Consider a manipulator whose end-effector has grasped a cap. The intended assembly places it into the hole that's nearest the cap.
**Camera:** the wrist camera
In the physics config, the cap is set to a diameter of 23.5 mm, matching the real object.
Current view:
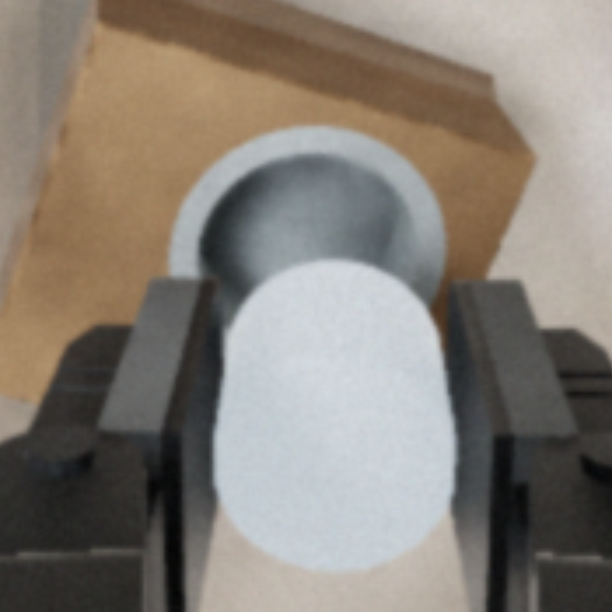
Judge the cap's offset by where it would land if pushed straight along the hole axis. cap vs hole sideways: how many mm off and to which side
0.7 mm, left
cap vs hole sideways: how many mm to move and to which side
0.7 mm, right
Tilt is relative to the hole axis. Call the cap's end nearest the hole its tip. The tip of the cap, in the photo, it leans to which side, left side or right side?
right
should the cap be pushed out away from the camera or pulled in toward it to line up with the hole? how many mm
pulled in toward the camera, 2.1 mm
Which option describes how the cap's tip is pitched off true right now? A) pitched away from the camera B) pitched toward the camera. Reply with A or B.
A
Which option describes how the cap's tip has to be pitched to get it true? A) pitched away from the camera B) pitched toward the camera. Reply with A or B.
B
